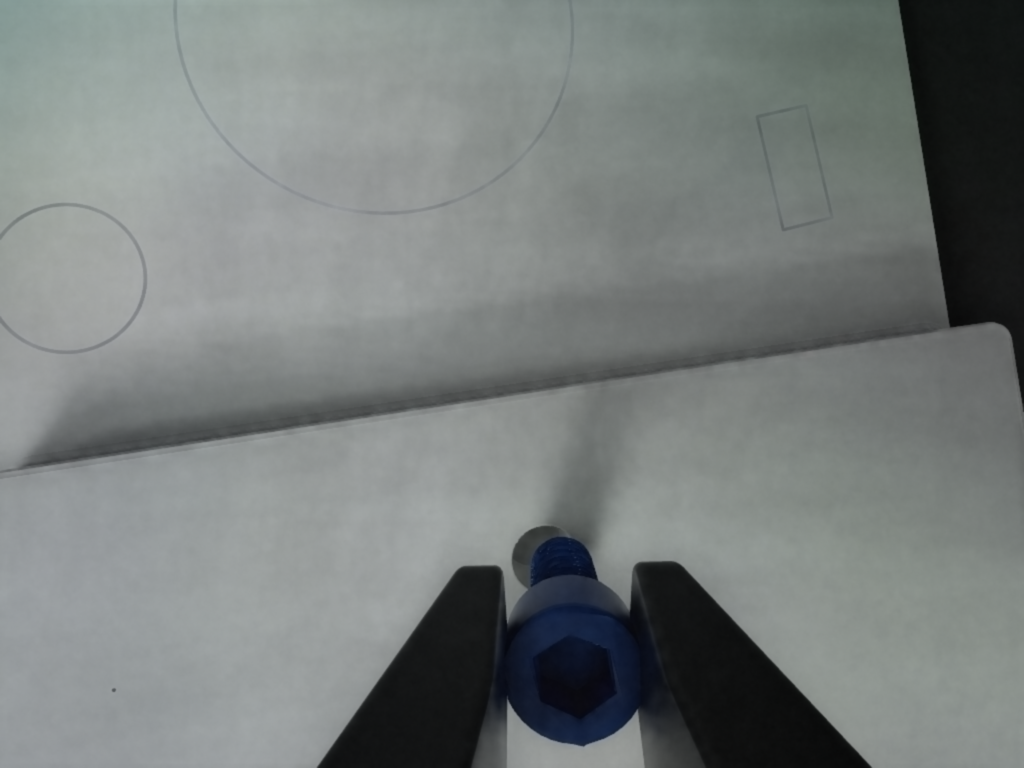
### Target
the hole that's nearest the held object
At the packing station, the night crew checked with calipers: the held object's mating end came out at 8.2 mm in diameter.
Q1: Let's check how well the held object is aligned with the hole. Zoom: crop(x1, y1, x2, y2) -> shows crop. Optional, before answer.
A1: crop(500, 470, 720, 690)
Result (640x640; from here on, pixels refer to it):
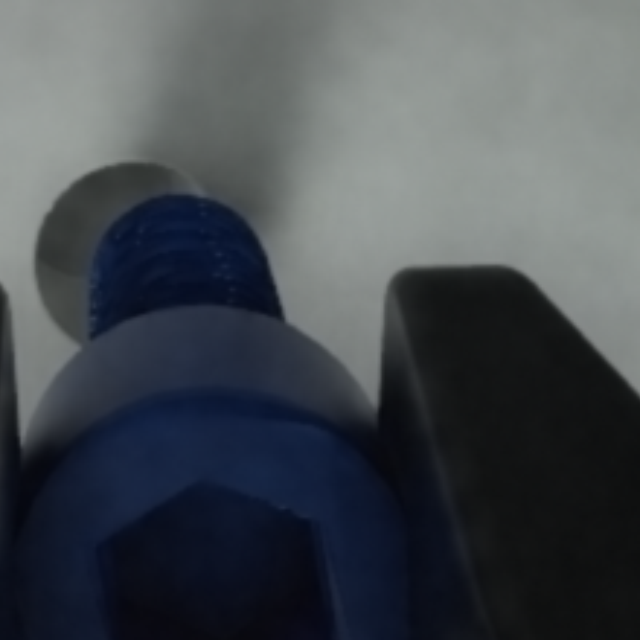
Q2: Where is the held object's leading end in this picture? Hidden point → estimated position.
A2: [179, 278]
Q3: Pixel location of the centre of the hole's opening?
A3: [131, 259]
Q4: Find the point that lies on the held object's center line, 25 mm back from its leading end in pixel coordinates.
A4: [208, 539]
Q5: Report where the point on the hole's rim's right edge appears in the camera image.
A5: [226, 257]
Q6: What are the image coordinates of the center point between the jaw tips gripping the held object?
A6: [162, 390]
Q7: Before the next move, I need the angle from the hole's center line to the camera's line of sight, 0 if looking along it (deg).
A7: 17°
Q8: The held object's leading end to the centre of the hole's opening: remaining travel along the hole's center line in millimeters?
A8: 3 mm
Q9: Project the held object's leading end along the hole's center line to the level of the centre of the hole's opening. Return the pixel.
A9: [167, 260]
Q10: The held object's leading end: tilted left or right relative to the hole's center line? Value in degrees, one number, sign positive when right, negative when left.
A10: +8
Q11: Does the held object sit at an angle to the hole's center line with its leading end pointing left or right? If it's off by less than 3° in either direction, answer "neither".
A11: Right
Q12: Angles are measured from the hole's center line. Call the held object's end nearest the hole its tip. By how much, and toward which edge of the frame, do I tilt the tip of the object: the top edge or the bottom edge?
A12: 4° toward the bottom edge
